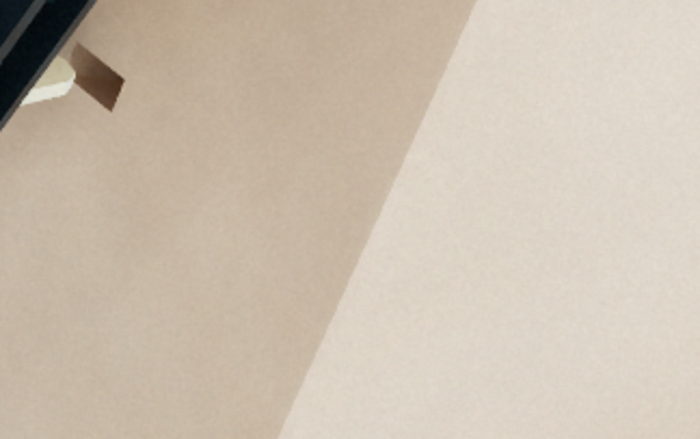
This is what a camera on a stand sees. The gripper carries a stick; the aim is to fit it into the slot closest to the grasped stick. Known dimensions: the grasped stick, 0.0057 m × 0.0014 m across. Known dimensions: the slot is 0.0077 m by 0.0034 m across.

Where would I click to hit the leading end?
[64, 67]

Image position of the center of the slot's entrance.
[94, 76]

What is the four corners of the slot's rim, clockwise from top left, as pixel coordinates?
[77, 41], [125, 79], [111, 112], [63, 73]

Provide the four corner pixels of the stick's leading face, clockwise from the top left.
[48, 46], [84, 74], [80, 87], [43, 60]

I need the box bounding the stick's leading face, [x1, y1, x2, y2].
[43, 46, 84, 87]

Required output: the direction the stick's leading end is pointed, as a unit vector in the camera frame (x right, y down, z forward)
[0.67, -0.11, 0.73]

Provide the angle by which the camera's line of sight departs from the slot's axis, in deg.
47

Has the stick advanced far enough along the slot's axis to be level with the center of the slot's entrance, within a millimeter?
No

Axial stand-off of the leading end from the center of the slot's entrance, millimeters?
5.6 mm

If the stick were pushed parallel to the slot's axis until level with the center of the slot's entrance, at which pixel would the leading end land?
[109, 72]

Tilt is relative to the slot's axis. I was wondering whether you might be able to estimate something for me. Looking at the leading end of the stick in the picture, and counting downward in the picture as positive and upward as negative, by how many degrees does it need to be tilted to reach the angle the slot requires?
+14°

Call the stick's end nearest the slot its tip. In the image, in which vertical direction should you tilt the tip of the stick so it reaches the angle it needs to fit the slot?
Down

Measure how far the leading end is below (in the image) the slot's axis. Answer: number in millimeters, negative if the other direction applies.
-0.5

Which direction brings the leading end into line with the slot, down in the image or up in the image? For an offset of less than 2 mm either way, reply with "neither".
neither

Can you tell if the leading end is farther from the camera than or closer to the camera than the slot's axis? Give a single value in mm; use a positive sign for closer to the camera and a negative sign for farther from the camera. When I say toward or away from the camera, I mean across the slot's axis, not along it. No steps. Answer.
+2.0

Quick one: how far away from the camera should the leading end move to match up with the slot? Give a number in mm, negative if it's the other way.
+2.0

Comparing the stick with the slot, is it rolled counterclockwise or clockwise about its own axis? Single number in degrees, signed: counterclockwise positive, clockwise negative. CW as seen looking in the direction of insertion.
-4

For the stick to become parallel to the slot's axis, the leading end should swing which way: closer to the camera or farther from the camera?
Closer

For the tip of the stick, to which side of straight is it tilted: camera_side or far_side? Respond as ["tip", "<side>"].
["tip", "far_side"]

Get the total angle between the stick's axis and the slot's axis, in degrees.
15
